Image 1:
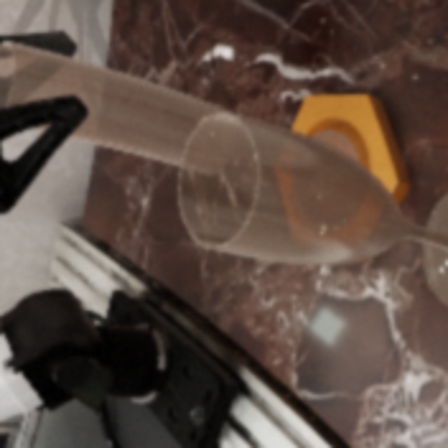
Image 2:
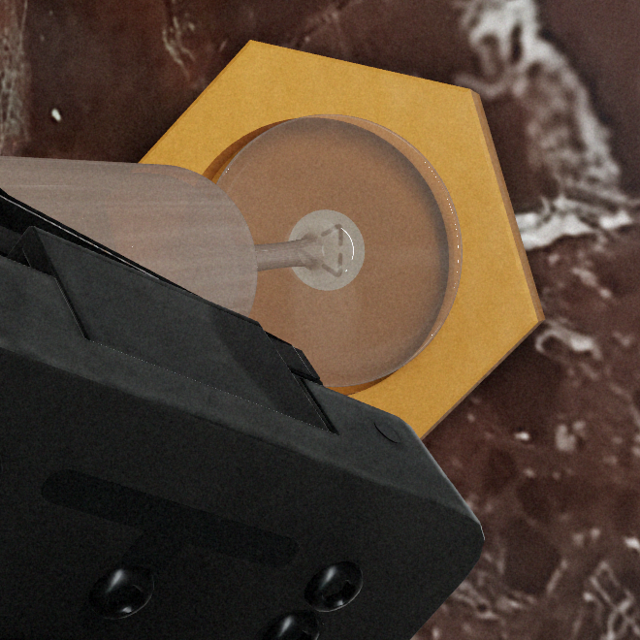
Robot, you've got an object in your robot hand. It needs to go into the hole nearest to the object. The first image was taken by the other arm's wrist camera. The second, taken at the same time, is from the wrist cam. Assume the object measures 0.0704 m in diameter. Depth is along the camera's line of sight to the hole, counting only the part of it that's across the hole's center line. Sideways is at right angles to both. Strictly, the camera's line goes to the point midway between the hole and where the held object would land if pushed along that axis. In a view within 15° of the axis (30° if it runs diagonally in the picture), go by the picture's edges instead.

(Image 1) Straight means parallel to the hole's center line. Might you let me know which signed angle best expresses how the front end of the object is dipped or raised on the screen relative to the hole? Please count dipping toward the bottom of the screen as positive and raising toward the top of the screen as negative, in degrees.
+4°

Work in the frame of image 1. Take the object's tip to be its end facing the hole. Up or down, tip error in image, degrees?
Down 4°

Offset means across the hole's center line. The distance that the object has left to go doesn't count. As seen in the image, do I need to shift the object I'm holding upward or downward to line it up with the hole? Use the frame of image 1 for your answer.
upward
